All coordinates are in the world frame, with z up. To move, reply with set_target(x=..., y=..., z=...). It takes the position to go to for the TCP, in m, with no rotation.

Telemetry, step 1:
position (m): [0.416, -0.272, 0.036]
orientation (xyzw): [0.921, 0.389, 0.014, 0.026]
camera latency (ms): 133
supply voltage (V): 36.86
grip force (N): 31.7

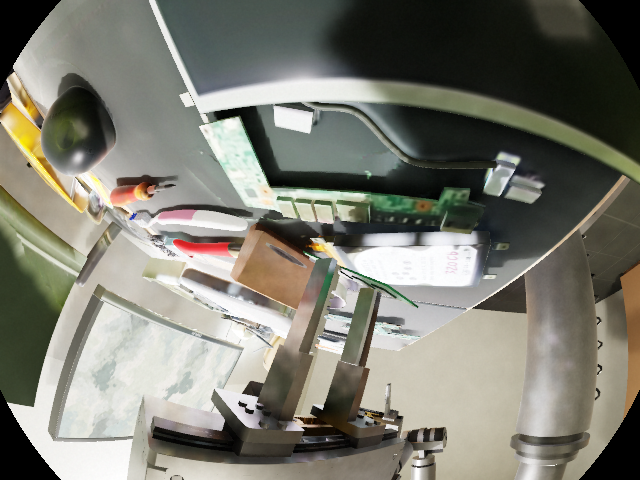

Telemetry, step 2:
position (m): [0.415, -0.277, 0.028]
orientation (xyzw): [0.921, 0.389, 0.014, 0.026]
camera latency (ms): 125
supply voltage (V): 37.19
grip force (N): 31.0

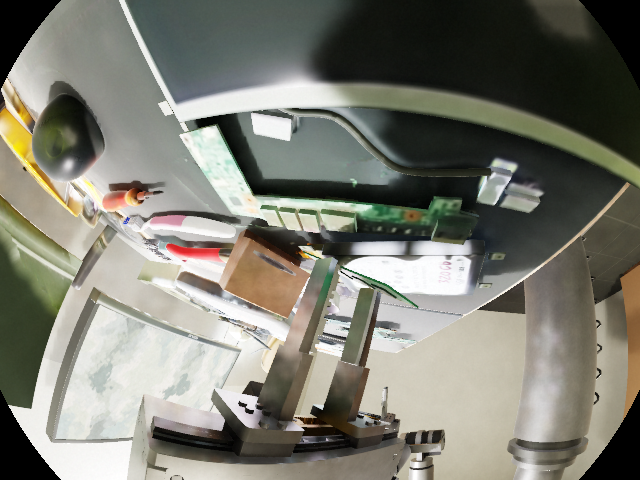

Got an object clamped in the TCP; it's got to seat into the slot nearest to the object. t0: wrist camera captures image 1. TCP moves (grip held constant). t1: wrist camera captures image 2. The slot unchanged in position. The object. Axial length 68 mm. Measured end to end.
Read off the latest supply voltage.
37.19 V
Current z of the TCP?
0.028
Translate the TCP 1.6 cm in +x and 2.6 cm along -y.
set_target(x=0.431, y=-0.303, z=0.028)
